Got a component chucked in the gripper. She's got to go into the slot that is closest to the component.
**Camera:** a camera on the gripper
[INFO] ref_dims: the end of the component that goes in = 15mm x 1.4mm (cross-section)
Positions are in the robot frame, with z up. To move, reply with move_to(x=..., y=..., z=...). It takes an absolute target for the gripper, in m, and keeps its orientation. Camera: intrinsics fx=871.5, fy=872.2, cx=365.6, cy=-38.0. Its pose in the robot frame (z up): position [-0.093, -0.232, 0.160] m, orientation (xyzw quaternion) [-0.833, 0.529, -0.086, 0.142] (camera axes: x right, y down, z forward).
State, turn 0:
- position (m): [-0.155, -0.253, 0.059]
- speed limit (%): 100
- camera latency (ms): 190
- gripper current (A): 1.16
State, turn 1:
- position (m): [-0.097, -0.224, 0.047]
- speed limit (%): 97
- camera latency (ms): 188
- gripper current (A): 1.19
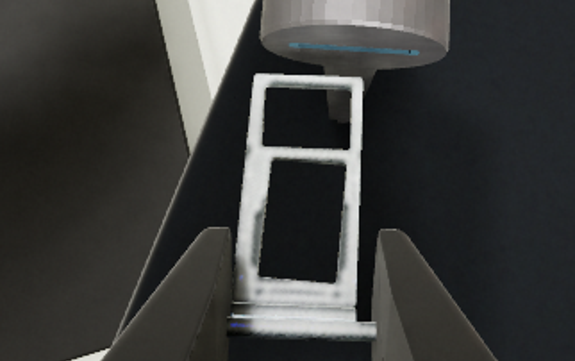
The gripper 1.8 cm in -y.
move_to(x=-0.097, y=-0.242, z=0.047)
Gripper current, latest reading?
1.19 A
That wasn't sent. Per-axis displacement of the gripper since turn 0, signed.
[0.058, 0.029, -0.012]
